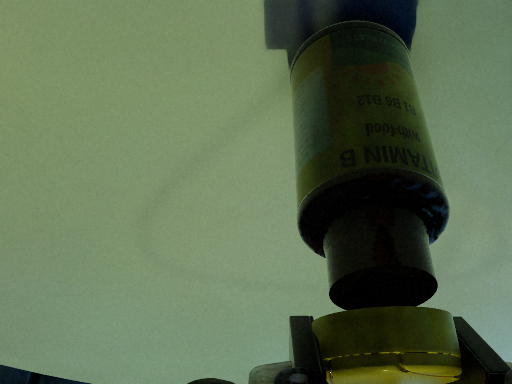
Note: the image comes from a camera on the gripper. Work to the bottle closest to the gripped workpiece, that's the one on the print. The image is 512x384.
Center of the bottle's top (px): (382, 291)
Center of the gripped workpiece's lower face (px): (380, 321)
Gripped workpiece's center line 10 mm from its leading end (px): (384, 357)
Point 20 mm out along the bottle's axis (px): (392, 356)
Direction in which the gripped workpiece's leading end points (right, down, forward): [-0.01, -0.91, 0.42]
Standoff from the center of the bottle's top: 10.5 mm
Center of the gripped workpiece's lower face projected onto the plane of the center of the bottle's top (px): (375, 288)
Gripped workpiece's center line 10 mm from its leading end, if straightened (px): (385, 355)
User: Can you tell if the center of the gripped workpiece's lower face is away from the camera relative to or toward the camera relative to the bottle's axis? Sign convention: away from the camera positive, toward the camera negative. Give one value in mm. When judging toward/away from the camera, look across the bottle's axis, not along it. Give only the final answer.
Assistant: -2.5
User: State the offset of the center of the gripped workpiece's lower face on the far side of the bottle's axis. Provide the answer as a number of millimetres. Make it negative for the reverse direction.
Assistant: -2.5
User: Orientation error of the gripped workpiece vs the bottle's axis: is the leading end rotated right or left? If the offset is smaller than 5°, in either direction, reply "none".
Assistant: none
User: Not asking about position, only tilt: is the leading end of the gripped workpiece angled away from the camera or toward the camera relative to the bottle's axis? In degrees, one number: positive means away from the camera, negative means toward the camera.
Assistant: -13
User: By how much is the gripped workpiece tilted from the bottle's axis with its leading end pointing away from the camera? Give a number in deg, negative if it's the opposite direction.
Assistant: -13
